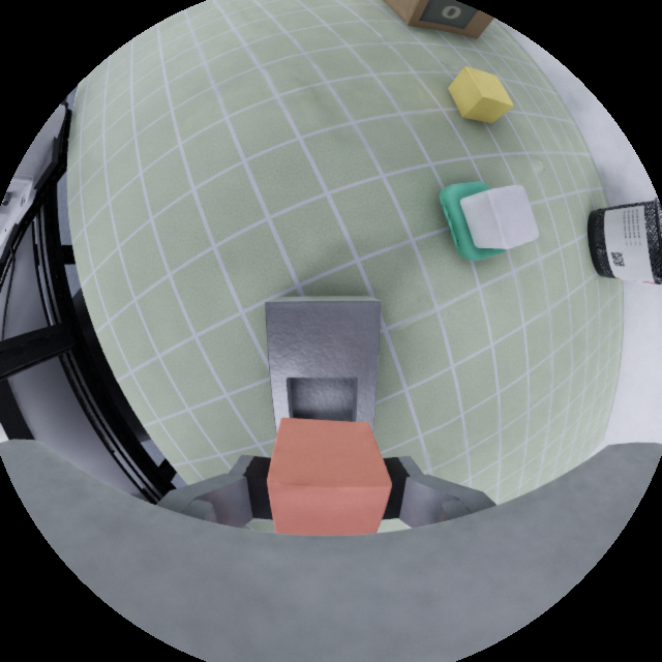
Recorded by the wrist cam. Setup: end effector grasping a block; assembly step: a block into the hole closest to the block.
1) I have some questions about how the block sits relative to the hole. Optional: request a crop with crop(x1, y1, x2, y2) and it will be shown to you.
crop(230, 350, 430, 550)
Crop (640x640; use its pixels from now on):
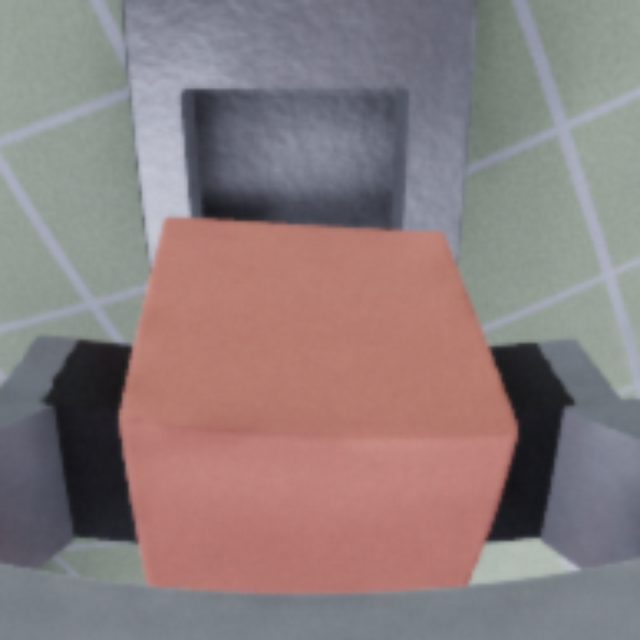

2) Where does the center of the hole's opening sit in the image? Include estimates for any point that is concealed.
(296, 189)

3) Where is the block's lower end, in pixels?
(299, 334)

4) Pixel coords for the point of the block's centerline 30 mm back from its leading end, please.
(301, 513)

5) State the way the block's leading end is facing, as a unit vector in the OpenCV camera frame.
[-0.03, -0.20, 0.98]

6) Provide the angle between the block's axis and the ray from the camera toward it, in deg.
40.3 degrees

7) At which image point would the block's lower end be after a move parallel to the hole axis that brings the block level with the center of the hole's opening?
(295, 199)

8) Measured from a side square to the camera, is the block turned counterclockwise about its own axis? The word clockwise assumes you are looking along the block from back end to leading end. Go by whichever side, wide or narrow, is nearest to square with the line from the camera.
No

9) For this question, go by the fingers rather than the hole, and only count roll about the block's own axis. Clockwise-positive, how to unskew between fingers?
-2.1°

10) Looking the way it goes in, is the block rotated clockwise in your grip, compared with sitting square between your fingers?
Yes

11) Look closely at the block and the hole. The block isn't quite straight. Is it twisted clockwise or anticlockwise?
clockwise

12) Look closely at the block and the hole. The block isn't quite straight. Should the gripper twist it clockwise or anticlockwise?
anticlockwise

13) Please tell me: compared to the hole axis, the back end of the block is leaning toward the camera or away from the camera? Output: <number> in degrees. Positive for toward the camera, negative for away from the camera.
0.7
